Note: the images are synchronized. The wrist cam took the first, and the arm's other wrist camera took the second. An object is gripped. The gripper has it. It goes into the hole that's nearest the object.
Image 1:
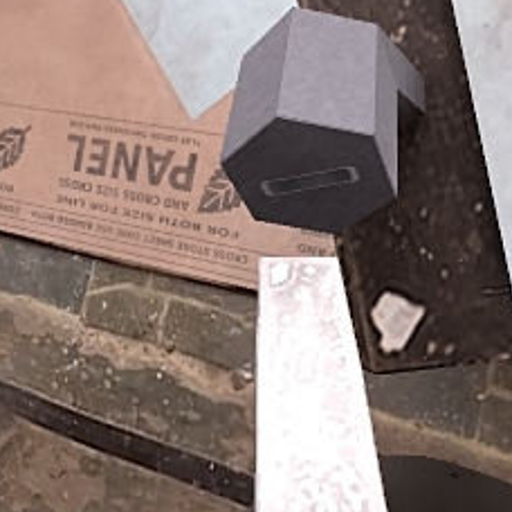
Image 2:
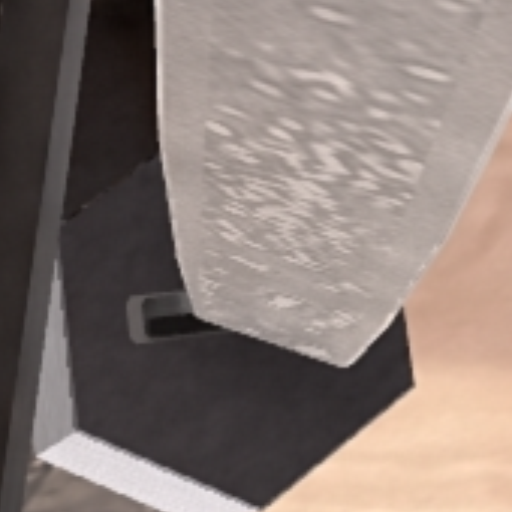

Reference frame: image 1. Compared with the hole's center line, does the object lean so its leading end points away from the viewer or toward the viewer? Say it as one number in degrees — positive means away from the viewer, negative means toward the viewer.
-1

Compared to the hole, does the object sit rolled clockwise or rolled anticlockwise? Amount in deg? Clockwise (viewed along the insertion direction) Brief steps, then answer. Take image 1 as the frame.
Across its leading end, its midline runs from (258, 260) to (337, 260)
Matched to the hole, that would run from (261, 270) to (336, 250)
So it's rolled about 27° clockwise
Answer: clockwise, 27°

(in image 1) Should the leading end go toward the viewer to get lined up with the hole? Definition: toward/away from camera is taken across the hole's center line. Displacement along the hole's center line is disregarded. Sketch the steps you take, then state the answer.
Image 1: leading end at (298, 260), hole at (309, 181)
Image 2: leading end at (274, 330), hole at (236, 307)
Let g be the gap along the axis, d the offset away from image 1's camera, and s the offset to the right in image 1
s ≈ -0.6 mm
In image 1 it looks 19.4 mm out along the axis: 0.75 g + 0.67 d = 19.4
In image 2 it looks 4.7 mm across the axis (down is positive): -0.65 d - 0.76 s = 4.7
Solving: g = 31.7 mm, d = -6.5 mm
Answer: no

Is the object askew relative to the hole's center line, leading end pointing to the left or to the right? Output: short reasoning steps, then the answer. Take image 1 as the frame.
Leading end at (298, 260)
50 mm back along its center line: (318, 468)
If it were straight, that would be at (276, 465)
The difference has a component of 41.6 px to the right
At about 4.98 px/mm, that's 41.6 / 4.98 = 8.4 mm
Its back end leans asin(8.4 / 50) = 10° that way, so its leading end points to the left
Answer: left

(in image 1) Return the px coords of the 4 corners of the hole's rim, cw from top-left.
(265, 182), (348, 168), (353, 180), (272, 194)

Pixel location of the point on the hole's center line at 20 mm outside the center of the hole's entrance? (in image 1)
(303, 238)

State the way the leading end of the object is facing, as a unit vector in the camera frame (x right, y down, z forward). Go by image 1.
[-0.10, -0.79, 0.61]

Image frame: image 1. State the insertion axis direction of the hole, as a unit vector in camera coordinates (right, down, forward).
[0.07, -0.77, 0.64]

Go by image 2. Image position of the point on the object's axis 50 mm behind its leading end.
(292, 239)

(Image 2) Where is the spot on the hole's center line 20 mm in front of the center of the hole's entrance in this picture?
(265, 288)

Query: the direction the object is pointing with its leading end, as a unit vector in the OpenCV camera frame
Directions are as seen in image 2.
[-0.08, 0.38, 0.92]

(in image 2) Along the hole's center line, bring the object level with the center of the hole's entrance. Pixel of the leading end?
(227, 357)

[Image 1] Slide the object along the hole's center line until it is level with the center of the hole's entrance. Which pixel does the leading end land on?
(308, 165)

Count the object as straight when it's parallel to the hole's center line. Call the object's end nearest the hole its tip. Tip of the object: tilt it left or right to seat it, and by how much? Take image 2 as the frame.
Left by 9°

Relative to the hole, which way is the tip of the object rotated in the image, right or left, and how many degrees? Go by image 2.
Right, 9 degrees
